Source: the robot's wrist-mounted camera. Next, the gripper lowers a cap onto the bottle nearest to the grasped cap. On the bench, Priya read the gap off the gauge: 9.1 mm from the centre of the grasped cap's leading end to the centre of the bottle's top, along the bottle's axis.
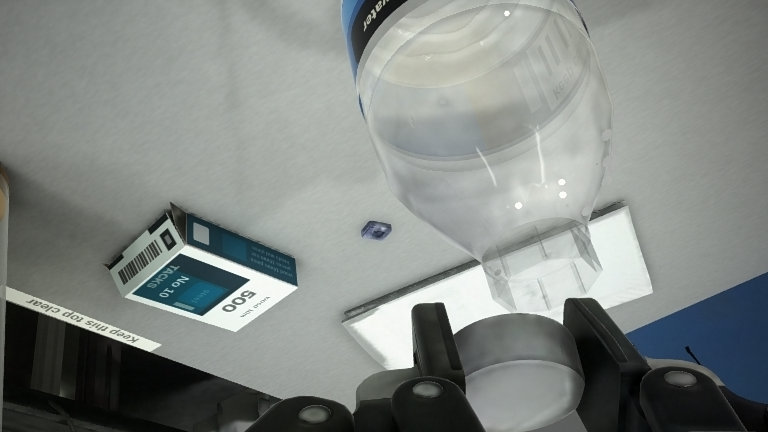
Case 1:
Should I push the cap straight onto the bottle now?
Not yet. Swing the cap's back end 5° to the right and 9° away from the viewer, pivoting on its leading end. Move the cap 13 mm to the right and 7 mm toward the viewer. Then guide it straight on.
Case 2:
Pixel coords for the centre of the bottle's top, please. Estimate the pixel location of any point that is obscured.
(547, 285)
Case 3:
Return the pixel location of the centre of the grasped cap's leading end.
(506, 351)
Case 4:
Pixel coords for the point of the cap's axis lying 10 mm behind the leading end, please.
(514, 392)
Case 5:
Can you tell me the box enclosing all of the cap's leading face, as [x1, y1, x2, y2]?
[439, 310, 574, 388]
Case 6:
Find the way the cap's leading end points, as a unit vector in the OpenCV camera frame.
[-0.05, -0.71, 0.70]
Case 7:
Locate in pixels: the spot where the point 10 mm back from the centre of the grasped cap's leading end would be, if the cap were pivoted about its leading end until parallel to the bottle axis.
(519, 394)
